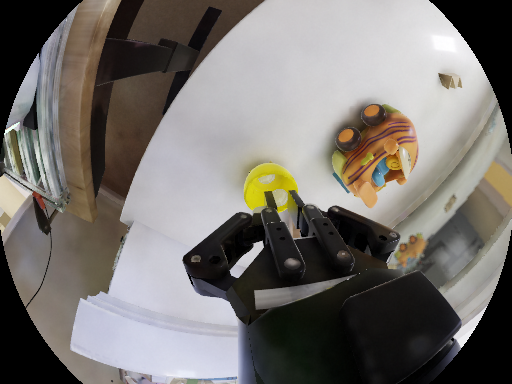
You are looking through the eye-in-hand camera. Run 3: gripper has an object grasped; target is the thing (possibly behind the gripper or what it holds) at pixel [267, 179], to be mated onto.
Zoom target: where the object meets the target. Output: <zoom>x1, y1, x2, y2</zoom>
<zoom>220, 130, 320, 230</zoom>
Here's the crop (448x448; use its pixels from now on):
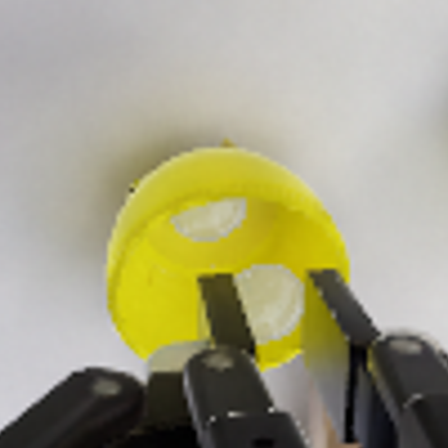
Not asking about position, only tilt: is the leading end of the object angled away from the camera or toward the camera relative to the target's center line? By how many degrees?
away, 3°
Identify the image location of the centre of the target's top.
[211, 219]
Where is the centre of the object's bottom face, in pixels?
[261, 297]
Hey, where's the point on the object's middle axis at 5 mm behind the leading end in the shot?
[265, 311]
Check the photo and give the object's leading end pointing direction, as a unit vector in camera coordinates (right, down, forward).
[-0.07, -0.58, 0.81]
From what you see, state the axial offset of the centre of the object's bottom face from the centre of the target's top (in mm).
33.8 mm
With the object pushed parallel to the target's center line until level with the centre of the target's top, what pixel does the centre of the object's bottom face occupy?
[234, 211]
